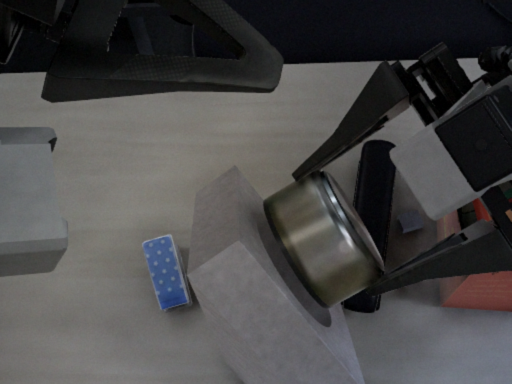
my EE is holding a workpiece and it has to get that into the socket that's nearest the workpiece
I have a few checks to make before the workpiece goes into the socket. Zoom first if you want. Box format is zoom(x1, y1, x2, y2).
zoom(120, 114, 390, 384)
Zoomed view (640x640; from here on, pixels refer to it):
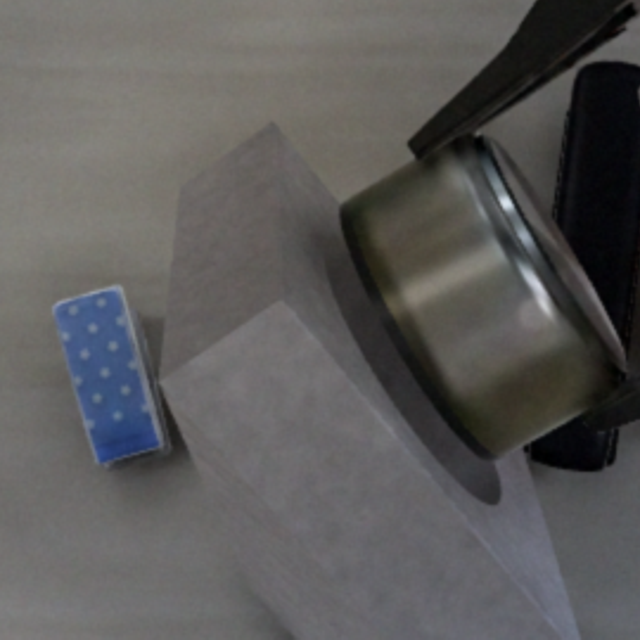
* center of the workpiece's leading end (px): [419, 329]
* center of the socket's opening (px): [414, 372]
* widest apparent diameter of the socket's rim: 306 px
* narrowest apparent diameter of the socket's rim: 63 px
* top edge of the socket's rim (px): [330, 246]
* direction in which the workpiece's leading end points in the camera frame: [-0.84, 0.51, 0.19]
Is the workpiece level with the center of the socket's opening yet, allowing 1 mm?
no
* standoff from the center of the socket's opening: 6.4 mm
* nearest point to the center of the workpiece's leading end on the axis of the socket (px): [436, 358]
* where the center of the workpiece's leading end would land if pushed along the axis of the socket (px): [397, 344]
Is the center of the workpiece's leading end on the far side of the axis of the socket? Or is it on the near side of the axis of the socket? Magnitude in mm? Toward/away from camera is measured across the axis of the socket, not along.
Hard to tell from this view: somewhere between 7.0 mm to the near side and 4.0 mm to the far side. I'd look again from closer, or from another side.
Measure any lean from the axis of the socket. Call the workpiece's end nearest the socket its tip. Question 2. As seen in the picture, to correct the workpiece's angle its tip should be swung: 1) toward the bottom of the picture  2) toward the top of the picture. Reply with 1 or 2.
1
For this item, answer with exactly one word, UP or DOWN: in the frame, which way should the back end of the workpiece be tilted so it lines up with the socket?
UP
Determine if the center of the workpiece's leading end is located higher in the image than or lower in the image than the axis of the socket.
higher
